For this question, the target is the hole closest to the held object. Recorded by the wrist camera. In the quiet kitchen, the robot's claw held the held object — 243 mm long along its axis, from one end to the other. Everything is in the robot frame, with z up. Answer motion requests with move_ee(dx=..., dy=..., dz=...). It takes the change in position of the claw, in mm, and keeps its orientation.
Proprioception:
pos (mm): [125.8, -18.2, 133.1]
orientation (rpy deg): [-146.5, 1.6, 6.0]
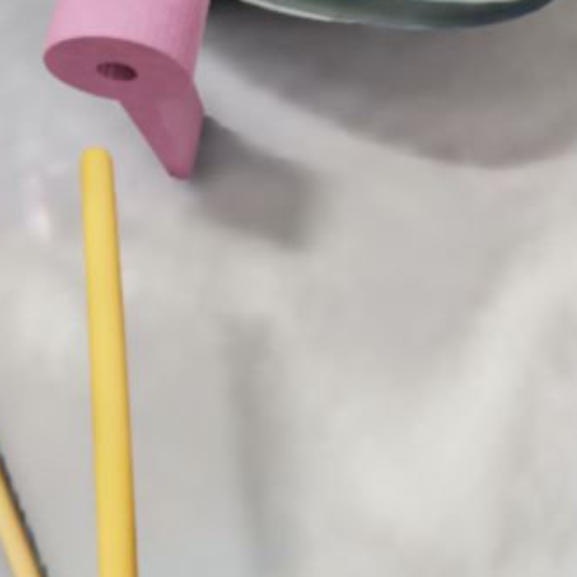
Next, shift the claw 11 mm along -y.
move_ee(dx=0.0, dy=-11.0, dz=0.0)
